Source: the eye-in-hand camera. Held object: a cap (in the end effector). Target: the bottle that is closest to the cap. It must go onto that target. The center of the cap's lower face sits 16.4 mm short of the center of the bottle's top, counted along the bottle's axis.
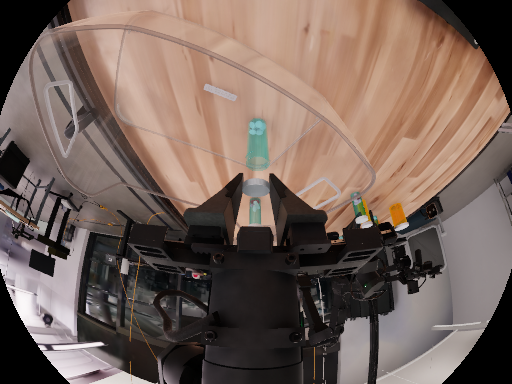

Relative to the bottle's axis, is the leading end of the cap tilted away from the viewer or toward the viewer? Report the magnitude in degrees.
toward, 4 deg
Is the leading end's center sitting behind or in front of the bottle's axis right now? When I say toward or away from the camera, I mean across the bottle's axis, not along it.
behind
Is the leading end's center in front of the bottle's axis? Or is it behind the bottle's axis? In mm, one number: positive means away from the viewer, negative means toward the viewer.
11.4
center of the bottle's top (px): (257, 164)
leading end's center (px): (256, 185)
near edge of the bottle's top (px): (257, 156)
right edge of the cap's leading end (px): (269, 185)
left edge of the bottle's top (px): (245, 164)
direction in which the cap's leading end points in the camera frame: [0.01, -0.89, 0.46]
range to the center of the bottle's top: 17.6 cm
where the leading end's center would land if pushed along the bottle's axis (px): (256, 171)
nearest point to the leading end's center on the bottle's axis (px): (258, 178)
